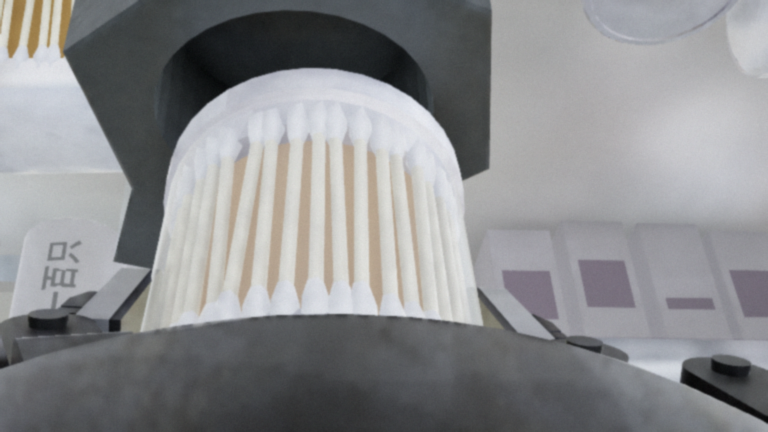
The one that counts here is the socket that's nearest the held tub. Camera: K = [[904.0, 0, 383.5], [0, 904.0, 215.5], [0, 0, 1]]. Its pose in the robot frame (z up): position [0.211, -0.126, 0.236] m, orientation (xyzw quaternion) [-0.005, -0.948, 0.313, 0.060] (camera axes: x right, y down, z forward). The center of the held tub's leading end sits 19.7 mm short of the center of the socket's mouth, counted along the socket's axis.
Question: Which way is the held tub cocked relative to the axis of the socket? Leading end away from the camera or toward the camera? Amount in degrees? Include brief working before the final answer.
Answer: Leading end at (316, 191)
30 mm back along its center line: (314, 293)
If it were straight, that would be at (316, 318)
The difference has a component of 20.4 px toward the camera
At about 2.8 px/mm, that's 20.4 / 2.8 = 7.3 mm
Its back end leans asin(7.3 / 30) = 14° that way, so its leading end points away from the camera
=> away, 14°

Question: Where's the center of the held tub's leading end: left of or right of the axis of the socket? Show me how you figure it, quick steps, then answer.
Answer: Leading end at (316, 191), socket at (295, 117)
Gap along the axis ≈ 19.7 mm
Pushed straight in, it lands at (315, 120)
Its miss has a component of 20.3 px right
Scale that way ≈ 4.59 px/mm
Offset = 20.3 / 4.59 = 4.4 mm
=> right

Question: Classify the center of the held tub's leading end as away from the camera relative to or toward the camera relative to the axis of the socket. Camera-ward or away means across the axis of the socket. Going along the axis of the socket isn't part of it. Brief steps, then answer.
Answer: Leading end at (316, 191), socket at (295, 117)
Gap along the axis ≈ 19.7 mm
Pushed straight in, it lands at (315, 120)
Its miss has a component of 2.9 px away from the camera
Scale that way ≈ 3.11 px/mm
Offset = 2.9 / 3.11 = 0.9 mm
=> away

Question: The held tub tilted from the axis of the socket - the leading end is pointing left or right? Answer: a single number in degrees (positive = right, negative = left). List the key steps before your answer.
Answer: Leading end at (316, 191)
30 mm back along its center line: (314, 293)
If it were straight, that would be at (316, 318)
The difference has a component of 2.3 px left
At about 5.46 px/mm, that's 2.3 / 5.46 = 0.4 mm
Its back end leans asin(0.4 / 30) = 1° that way, so its leading end points right
=> +1

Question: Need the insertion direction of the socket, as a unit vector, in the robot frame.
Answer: [0.00, -1.00, 0.00]

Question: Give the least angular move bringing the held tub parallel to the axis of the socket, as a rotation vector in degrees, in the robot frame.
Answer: [-14, 0, 1]

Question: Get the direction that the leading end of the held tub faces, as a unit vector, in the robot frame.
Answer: [-0.02, -0.97, -0.24]
